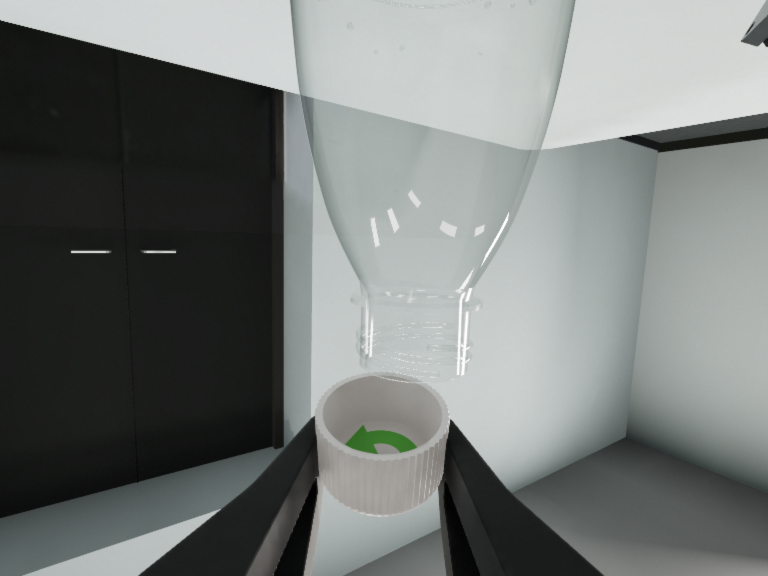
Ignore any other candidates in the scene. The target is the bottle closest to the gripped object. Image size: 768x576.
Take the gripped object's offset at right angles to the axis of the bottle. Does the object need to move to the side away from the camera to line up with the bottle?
Yes

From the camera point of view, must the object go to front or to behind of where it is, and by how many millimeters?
To behind, 9 mm

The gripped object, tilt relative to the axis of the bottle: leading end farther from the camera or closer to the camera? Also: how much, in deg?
closer, 14.5°

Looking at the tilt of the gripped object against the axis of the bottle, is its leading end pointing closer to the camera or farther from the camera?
closer

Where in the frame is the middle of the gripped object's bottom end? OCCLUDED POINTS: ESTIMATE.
[382, 409]

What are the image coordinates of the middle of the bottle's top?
[413, 364]

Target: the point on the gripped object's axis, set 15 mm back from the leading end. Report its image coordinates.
[381, 458]

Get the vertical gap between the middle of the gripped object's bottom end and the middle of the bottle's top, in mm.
8 mm

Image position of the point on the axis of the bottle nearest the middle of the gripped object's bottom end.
[411, 396]

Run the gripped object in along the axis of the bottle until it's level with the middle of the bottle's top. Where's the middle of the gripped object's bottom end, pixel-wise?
[383, 375]
